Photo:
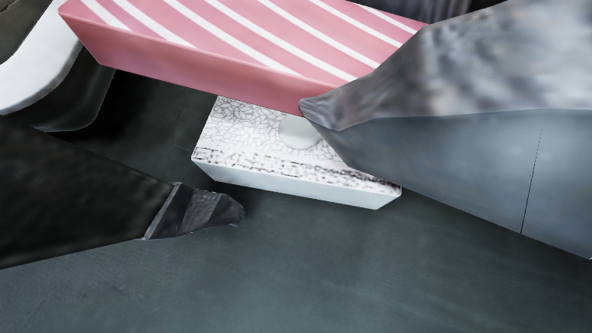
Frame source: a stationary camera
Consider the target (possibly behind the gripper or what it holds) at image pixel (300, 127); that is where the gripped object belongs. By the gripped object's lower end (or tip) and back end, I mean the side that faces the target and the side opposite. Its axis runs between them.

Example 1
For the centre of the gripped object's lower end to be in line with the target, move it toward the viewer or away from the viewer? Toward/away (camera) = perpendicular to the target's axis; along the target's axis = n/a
away

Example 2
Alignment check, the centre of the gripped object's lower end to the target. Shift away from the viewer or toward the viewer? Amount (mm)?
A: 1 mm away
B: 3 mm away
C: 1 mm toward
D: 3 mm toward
B

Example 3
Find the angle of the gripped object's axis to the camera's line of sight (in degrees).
49

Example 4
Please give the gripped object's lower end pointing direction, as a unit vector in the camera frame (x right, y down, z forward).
[-0.13, 0.40, 0.91]

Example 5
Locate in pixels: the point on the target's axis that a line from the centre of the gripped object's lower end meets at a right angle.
[301, 61]

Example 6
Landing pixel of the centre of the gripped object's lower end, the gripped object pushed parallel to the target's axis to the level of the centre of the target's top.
[300, 134]

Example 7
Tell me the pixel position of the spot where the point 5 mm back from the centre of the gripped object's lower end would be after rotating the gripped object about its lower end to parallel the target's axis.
[301, 51]

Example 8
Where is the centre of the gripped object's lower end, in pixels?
[301, 71]

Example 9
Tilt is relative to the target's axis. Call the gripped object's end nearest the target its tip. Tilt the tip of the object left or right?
Right

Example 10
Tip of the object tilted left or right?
Left

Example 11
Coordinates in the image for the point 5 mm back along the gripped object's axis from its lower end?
[304, 51]
